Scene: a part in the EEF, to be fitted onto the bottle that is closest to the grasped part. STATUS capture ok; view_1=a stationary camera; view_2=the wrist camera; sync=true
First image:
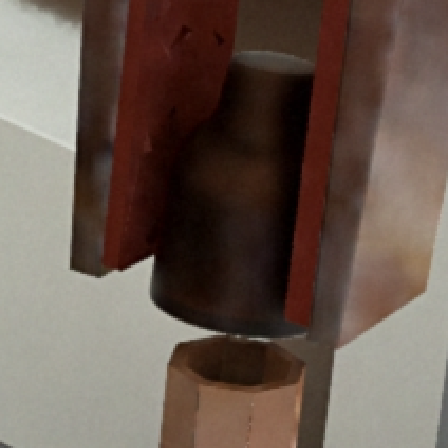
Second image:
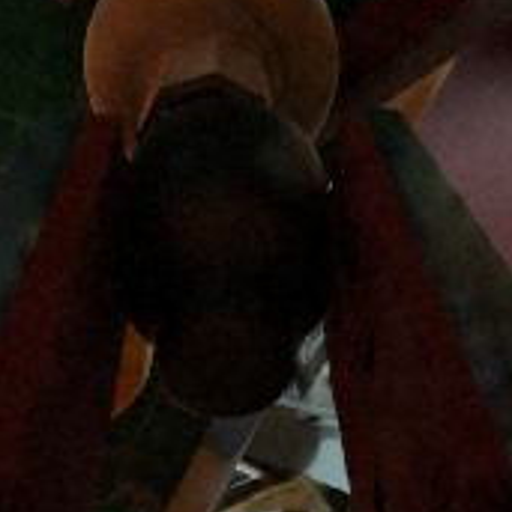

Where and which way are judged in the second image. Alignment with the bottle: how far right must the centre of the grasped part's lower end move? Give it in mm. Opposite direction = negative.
-1.7
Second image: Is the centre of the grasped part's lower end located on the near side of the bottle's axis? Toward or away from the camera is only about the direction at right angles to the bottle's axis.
No
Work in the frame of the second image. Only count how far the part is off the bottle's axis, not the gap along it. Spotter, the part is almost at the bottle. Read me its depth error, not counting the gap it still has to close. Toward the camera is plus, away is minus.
-2.6 mm
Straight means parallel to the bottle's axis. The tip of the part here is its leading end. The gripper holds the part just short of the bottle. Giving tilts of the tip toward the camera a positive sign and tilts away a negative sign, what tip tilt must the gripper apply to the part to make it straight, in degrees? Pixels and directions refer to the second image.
-5.5°
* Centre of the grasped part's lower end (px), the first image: (238, 308)
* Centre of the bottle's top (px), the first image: (237, 362)
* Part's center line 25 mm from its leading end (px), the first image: (273, 82)
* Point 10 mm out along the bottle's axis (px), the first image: (246, 275)
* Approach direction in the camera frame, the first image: [-0.13, 0.92, 0.36]
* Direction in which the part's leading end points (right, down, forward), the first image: [-0.17, 0.95, 0.28]
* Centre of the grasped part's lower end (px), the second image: (224, 185)
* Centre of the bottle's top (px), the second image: (209, 142)
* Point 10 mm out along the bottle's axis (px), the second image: (207, 181)
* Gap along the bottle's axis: 4.9 mm
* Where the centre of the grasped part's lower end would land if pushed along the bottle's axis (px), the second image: (224, 166)
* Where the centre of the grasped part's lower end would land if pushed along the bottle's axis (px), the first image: (234, 350)
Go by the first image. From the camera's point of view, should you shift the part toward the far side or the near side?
The near side
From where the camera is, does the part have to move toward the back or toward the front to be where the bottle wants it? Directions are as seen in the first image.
front
